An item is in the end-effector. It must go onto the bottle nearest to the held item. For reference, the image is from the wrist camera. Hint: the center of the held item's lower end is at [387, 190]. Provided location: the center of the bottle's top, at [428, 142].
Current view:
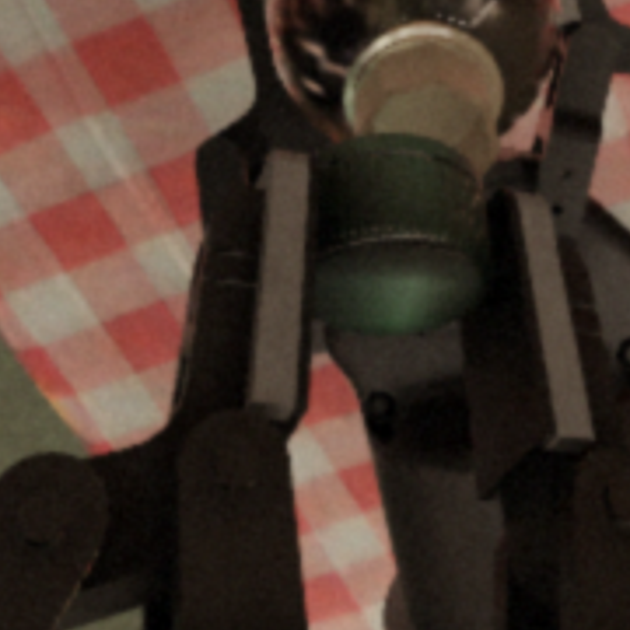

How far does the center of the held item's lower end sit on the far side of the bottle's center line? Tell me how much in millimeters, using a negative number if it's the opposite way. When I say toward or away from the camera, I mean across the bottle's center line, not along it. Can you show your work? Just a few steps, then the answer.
Leading end at [387, 190], bottle at [428, 142]
Gap along the axis ≈ 8.3 mm
Pushed straight on, it lands at [386, 161]
Its miss has a component of 14.9 px away from the camera
Scale that way ≈ 5.17 px/mm
Offset = 14.9 / 5.17 = 2.9 mm
Answer: 2.9

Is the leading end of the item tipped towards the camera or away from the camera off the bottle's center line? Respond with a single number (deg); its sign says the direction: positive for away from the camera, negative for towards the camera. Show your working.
If it were straight, the item would be seen about 35° from end-on
It's seen about 55° from end-on
Its back end leans 55 - 35 = 20° away from the camera, so its leading end points towards the camera
Answer: -20
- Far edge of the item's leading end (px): [393, 241]
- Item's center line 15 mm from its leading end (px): [390, 276]
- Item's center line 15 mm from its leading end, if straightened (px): [389, 251]
